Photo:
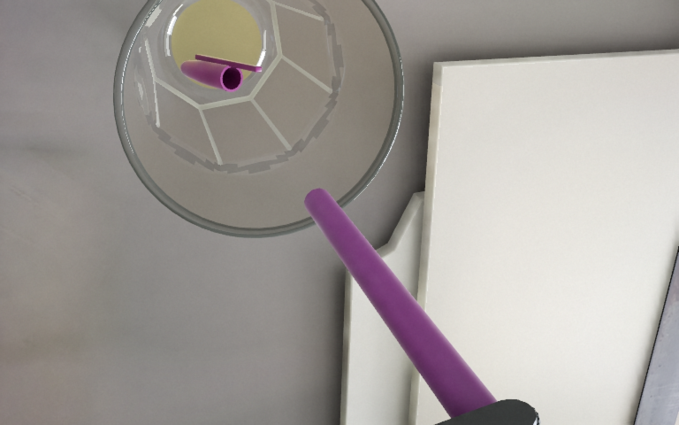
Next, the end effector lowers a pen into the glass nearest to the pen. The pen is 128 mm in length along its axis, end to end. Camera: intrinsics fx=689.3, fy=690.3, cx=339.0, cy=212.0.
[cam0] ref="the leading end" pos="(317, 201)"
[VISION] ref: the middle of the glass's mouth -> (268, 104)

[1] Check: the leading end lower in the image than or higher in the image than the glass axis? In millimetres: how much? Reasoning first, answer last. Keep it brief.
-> Leading end at (317, 201), glass at (268, 104)
Gap along the axis ≈ 12.4 mm
Pushed straight in, it lands at (307, 187)
Its miss has a component of 85.7 px down in the image
Scale that way ≈ 3.11 px/mm
Offset = 85.7 / 3.11 = 27.6 mm
So: 27.6 mm lower

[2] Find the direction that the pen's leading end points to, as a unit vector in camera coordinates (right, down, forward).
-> [-0.31, -0.38, 0.87]

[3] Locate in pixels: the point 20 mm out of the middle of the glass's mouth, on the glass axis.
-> (283, 122)

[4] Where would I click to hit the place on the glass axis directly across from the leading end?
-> (277, 115)
